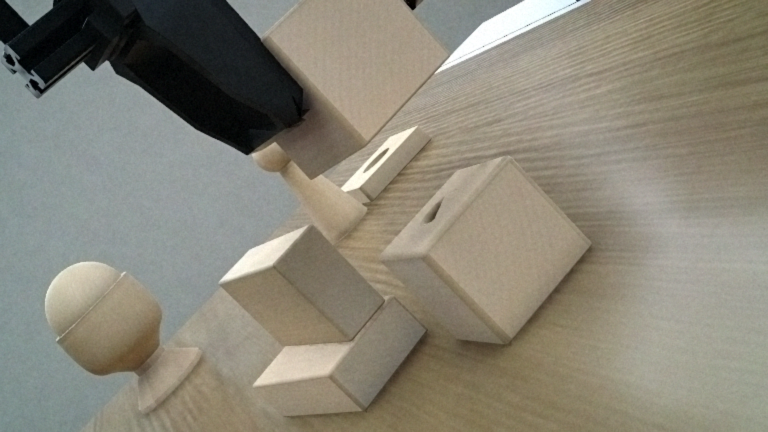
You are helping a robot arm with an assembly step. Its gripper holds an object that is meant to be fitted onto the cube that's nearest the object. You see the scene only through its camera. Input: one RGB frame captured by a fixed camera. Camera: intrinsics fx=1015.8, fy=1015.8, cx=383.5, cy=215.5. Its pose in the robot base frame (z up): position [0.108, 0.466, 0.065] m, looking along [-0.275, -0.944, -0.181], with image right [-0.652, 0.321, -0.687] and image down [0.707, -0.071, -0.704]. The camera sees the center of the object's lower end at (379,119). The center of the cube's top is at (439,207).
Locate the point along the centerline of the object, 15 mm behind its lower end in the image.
(332,69)
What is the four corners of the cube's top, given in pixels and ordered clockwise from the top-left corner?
(457,167), (509,152), (418,253), (375,258)
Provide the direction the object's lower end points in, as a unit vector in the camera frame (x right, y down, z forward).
[0.68, 0.71, 0.17]
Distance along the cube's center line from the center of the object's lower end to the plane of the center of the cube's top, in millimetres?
25.2 mm
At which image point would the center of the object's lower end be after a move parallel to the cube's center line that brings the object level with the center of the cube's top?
(457,201)
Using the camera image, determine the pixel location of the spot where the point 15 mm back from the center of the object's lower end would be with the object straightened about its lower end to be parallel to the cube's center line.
(331,69)
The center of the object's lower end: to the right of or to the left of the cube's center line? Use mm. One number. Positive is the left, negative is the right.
-3.8
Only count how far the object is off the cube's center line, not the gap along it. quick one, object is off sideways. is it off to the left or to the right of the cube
to the right
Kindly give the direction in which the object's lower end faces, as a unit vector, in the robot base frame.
[0.01, 0.00, -1.00]
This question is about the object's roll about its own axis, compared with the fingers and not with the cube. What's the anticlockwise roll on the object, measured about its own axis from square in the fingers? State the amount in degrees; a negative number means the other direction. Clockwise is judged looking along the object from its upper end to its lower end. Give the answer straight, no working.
0
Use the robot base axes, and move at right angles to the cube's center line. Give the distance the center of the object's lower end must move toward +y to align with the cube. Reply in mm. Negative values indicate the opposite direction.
-9.1
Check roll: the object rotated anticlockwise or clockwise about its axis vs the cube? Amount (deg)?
10° anticlockwise
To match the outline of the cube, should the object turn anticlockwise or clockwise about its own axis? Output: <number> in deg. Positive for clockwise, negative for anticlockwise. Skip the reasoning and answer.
10
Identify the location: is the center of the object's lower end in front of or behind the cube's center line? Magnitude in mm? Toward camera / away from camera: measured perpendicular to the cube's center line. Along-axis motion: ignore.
8.3 mm in front
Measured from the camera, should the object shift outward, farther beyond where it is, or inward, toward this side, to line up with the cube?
Outward
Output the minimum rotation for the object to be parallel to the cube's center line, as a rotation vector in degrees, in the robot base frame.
[0, 1, 0]
